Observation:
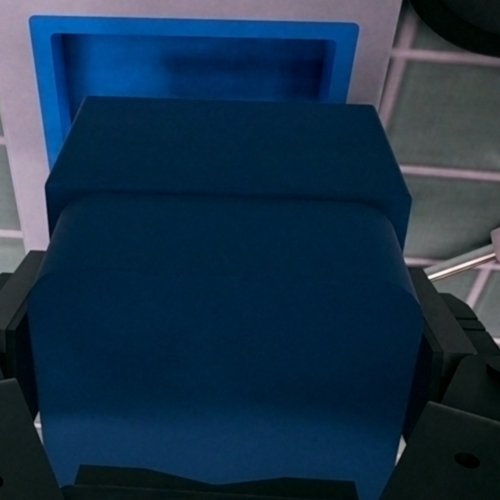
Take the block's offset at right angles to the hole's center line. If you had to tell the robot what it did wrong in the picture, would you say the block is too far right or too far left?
I'd say it's too far right.
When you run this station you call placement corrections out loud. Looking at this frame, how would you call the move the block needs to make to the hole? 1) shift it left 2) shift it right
1
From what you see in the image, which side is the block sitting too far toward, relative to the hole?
The right
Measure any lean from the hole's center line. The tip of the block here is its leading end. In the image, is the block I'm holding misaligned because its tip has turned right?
Yes
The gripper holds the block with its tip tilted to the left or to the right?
The tip is tilted to the right.
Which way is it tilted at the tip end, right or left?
right
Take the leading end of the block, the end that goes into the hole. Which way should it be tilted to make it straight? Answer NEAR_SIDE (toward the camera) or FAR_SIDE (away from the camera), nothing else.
NEAR_SIDE
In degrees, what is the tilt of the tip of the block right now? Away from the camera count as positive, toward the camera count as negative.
+11.7°
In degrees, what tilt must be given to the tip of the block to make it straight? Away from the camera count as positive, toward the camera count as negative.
-11.7°
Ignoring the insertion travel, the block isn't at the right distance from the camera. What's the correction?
Bring it closer to the camera.
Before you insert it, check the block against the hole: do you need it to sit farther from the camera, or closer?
Closer
